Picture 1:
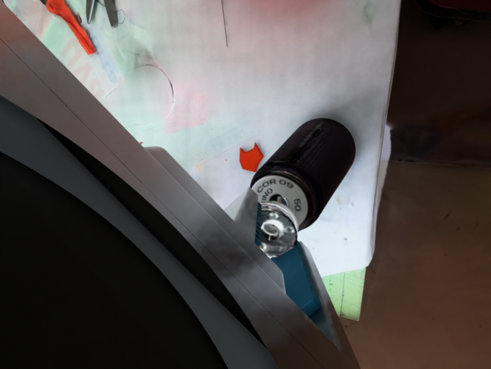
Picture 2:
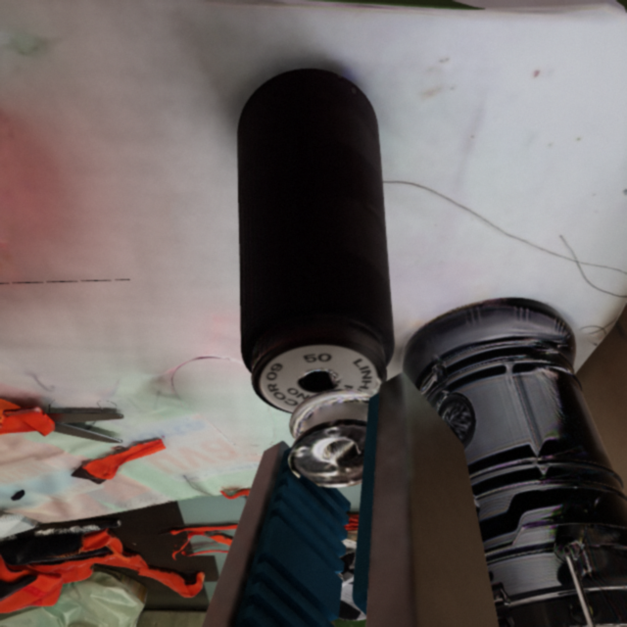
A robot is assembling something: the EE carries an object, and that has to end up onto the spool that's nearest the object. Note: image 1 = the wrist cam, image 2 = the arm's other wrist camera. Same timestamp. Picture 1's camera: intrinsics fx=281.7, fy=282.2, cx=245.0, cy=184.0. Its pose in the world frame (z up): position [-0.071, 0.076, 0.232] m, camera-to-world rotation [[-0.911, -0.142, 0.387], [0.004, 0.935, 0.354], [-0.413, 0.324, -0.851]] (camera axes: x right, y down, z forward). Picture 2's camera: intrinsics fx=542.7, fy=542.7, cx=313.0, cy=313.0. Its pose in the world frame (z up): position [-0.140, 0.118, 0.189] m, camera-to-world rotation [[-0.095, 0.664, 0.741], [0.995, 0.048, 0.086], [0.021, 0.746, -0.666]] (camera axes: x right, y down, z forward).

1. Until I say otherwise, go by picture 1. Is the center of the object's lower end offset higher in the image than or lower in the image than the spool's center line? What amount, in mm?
3.4 mm lower
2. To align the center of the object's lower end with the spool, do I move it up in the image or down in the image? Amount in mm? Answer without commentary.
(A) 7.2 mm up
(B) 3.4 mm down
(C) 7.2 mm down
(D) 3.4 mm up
D
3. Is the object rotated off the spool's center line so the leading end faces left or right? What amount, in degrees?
8° left
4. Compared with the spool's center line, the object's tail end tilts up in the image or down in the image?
down
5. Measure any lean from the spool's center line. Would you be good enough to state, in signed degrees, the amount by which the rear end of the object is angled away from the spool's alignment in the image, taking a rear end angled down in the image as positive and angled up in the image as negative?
+2°
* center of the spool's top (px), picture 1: (279, 204)
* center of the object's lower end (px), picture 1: (274, 222)
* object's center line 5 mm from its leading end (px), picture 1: (272, 228)
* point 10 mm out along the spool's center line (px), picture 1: (271, 213)
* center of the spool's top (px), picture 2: (319, 381)
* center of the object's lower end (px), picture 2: (337, 420)
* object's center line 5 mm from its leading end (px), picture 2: (339, 439)
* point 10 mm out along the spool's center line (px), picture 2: (320, 418)
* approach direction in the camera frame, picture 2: [-0.02, -0.75, 0.67]
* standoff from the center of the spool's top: 11.5 mm
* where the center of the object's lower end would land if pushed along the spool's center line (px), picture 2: (334, 377)
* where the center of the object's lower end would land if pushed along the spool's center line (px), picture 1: (282, 211)
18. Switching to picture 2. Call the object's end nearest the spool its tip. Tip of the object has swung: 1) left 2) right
1
